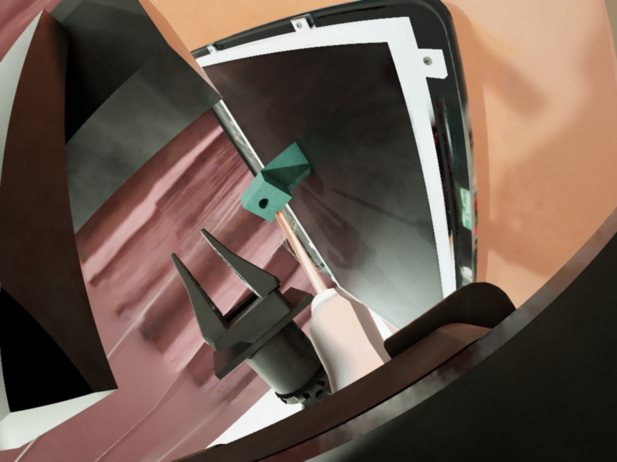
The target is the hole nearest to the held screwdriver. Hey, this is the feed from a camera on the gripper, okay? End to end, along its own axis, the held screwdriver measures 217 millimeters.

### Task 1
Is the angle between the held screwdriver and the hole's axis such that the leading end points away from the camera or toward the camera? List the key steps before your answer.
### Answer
If it were straight, the held screwdriver would be seen about 35° from end-on
It's seen about 28° from end-on
Its back end leans 35 - 28 = 7° toward the camera, so its leading end points away from the camera
=> away
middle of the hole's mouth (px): (264, 203)
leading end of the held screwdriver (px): (279, 214)
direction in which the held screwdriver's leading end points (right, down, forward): [-0.29, -0.47, 0.83]
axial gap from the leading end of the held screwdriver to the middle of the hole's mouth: 21.7 mm
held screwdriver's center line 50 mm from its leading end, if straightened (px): (297, 255)
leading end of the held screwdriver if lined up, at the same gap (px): (269, 217)
